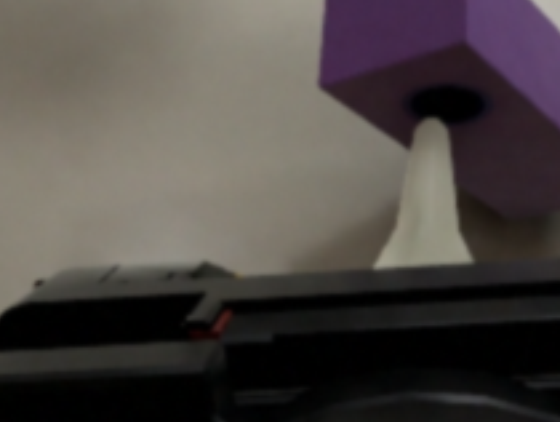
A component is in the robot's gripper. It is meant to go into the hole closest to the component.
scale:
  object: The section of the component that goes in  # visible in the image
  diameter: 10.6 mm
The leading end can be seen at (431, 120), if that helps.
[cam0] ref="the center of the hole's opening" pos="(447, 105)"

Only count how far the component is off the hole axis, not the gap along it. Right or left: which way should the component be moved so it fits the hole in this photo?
right
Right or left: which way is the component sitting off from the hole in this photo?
left
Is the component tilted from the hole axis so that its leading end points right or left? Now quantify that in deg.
right, 1 degree
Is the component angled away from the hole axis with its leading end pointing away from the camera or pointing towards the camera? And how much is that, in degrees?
towards, 8 degrees
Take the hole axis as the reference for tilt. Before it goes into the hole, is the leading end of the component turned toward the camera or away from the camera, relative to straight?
toward
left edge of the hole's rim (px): (409, 104)
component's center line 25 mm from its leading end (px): (427, 244)
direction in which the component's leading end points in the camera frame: [0.05, -0.93, 0.37]
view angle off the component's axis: 70 degrees
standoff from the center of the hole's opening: 3.6 mm
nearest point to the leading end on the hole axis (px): (447, 120)
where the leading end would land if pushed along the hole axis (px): (432, 104)
